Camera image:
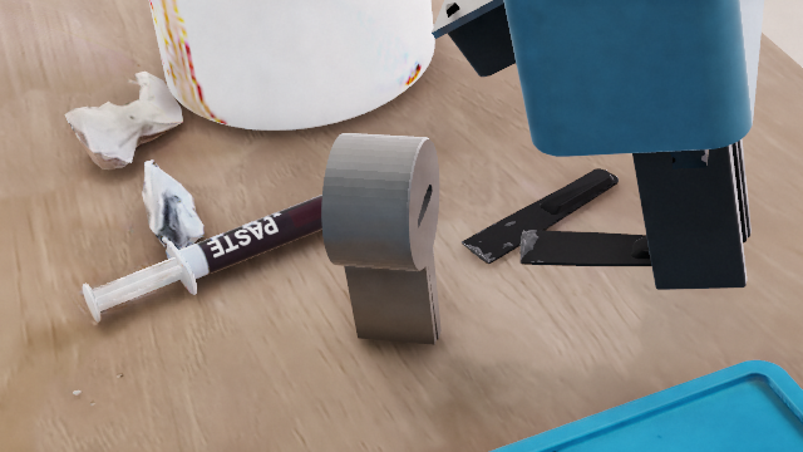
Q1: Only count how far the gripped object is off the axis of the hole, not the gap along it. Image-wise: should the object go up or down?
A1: Up
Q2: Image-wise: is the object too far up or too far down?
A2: Too far down
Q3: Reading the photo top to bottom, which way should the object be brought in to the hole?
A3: Toward the top
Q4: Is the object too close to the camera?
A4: No.
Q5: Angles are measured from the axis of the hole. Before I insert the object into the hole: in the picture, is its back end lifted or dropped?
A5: Lifted
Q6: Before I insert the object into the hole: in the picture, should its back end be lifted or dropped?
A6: Dropped
